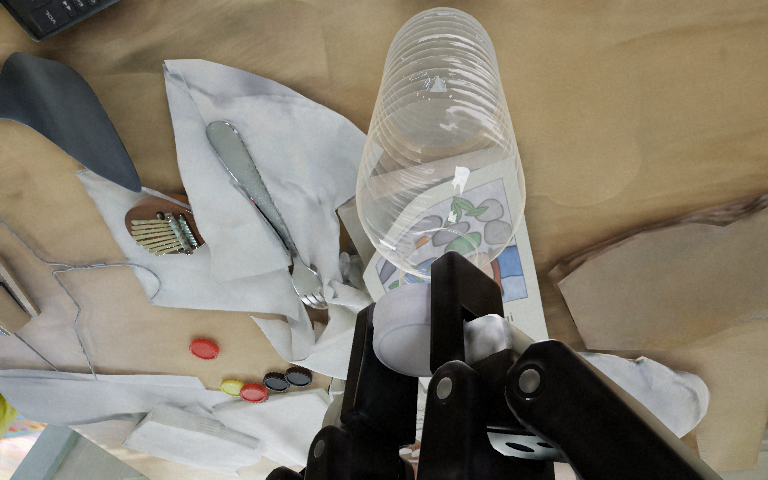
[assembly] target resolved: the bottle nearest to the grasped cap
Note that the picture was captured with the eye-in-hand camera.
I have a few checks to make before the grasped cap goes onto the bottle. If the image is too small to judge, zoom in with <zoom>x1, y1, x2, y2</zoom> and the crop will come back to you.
<zoom>320, 200, 540, 420</zoom>
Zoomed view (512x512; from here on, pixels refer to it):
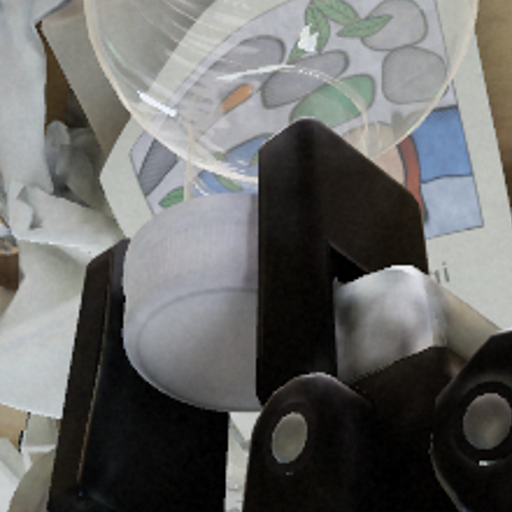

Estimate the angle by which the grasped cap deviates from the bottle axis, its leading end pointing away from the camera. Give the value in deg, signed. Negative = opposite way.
-0.7

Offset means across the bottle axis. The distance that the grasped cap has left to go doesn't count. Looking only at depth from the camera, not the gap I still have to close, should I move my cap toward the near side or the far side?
Toward the near side.

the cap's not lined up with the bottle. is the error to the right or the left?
to the left

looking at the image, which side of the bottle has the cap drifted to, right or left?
left
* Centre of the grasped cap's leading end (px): (239, 271)
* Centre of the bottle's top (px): (276, 151)
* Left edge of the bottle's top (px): (173, 148)
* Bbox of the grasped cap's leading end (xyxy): [125, 191, 356, 340]
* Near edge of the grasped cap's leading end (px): (240, 191)
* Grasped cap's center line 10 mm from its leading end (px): (238, 338)
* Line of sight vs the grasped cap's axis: 50.7°
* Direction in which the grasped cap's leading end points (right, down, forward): [0.08, -0.66, 0.75]
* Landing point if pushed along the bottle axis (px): (243, 164)
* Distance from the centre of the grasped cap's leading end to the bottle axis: 5 mm
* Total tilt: 1.2°
